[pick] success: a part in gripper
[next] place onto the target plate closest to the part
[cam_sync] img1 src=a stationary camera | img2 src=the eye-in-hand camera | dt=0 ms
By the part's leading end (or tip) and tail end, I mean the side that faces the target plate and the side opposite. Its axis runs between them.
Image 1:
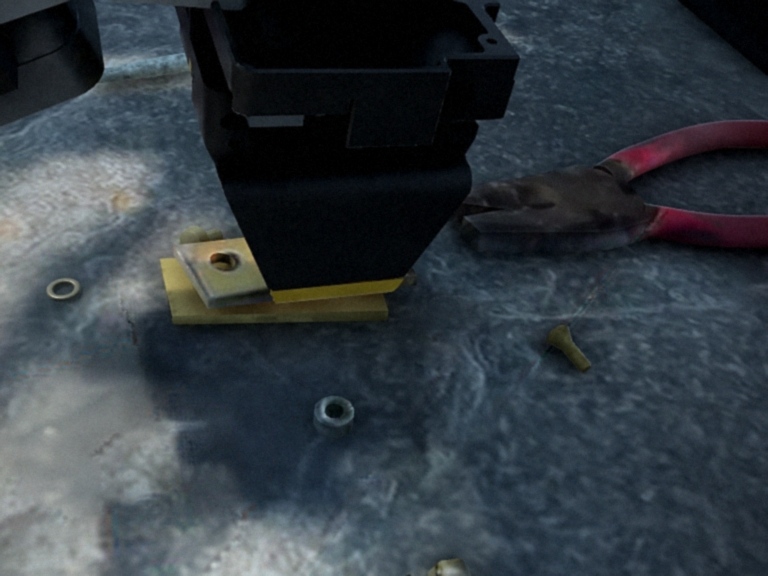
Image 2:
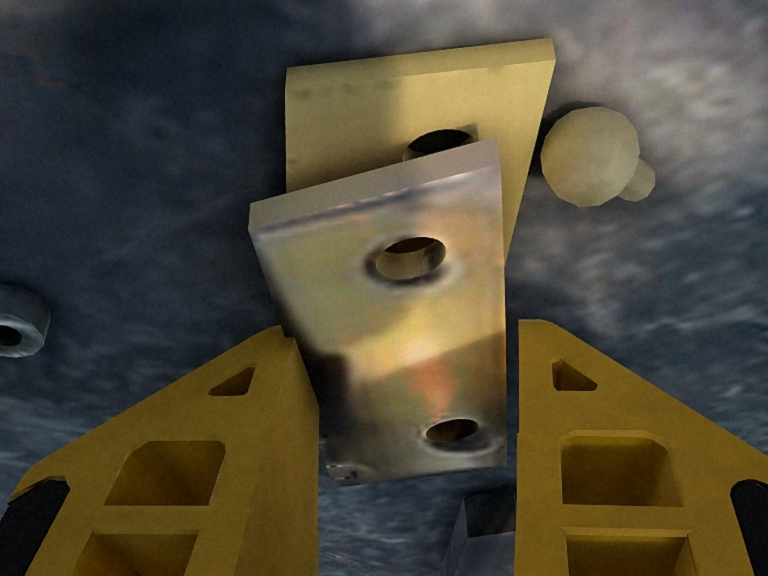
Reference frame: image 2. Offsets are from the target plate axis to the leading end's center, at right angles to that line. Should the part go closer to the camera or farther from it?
Closer
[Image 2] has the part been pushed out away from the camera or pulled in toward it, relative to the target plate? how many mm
pushed out away from the camera, 7.2 mm
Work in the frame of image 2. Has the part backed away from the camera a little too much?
Yes
